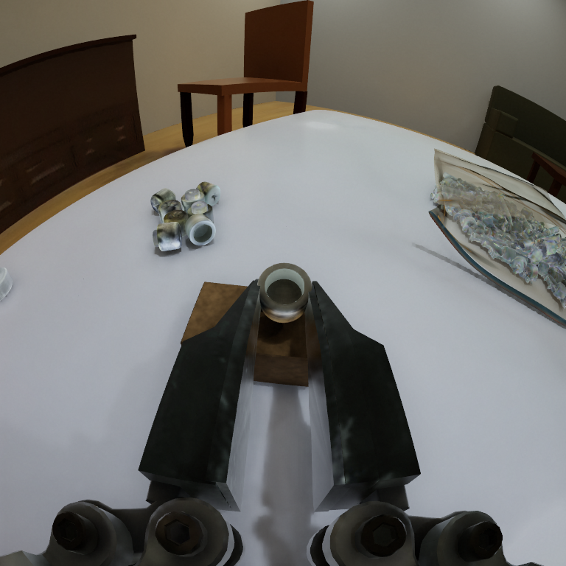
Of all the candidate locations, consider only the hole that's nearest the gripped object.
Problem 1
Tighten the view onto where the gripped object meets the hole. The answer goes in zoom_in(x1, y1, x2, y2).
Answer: zoom_in(160, 200, 340, 380)
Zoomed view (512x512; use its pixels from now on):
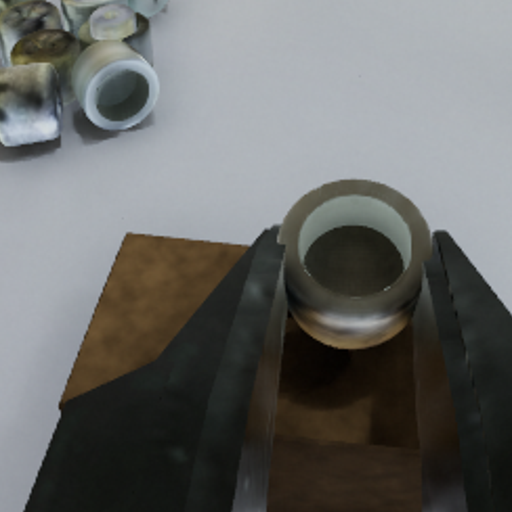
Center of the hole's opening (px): (285, 334)
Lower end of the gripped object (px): (351, 290)
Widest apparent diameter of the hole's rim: 141 px
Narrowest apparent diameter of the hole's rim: 111 px
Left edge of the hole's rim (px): (214, 332)
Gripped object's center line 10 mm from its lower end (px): (354, 251)
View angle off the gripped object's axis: 22.0 degrees
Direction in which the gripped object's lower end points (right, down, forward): [-0.03, 0.44, 0.90]
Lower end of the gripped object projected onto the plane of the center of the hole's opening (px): (349, 325)
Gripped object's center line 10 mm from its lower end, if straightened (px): (356, 224)
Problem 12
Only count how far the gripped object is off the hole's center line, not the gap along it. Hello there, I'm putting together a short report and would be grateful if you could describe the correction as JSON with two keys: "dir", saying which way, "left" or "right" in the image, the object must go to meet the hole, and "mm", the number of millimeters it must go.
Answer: {"dir": "left", "mm": 7}
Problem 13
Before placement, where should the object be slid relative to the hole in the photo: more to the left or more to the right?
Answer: It should be slid more to the left.
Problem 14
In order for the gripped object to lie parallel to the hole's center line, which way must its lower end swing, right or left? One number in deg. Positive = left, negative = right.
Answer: 1.2
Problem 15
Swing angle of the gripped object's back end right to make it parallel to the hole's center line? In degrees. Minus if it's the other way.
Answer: 1.2
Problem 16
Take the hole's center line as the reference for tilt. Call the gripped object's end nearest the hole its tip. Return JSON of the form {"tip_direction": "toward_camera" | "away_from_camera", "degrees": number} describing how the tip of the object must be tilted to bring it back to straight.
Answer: {"tip_direction": "toward_camera", "degrees": 19.0}
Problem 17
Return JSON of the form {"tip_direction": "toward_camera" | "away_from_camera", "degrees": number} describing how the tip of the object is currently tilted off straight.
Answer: {"tip_direction": "away_from_camera", "degrees": 19.0}
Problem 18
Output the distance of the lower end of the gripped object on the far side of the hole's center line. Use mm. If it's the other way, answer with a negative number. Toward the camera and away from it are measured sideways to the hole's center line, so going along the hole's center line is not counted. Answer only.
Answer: 1
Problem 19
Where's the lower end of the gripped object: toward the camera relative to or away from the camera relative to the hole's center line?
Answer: Away
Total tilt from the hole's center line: 19.0 degrees
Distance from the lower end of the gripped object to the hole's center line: 7 mm
